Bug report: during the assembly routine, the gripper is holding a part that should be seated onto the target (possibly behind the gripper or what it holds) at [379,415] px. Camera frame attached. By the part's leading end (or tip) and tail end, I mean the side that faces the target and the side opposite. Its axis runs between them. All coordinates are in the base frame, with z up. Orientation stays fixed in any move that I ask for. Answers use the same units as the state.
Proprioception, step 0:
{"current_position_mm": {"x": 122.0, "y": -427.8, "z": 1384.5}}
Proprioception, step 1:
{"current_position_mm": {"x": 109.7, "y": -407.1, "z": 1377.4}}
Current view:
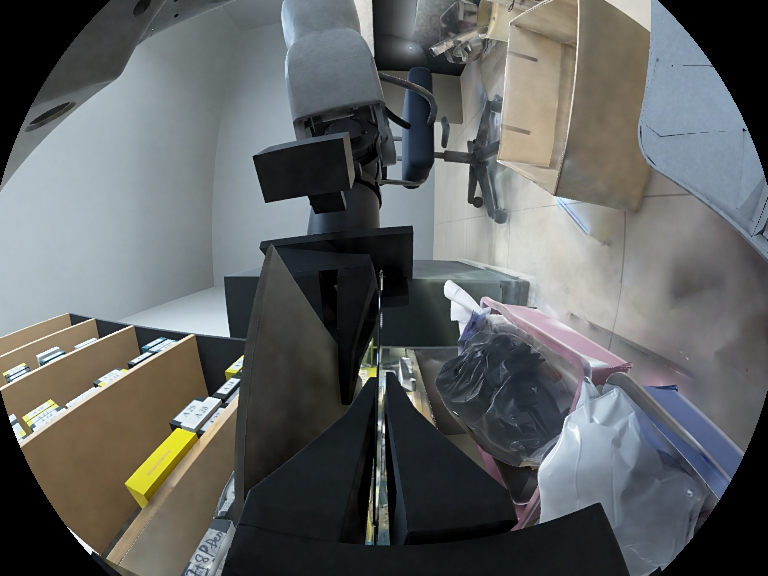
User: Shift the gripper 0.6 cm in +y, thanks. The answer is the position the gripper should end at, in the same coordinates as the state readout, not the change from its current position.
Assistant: {"x": 109.7, "y": -401.1, "z": 1377.4}
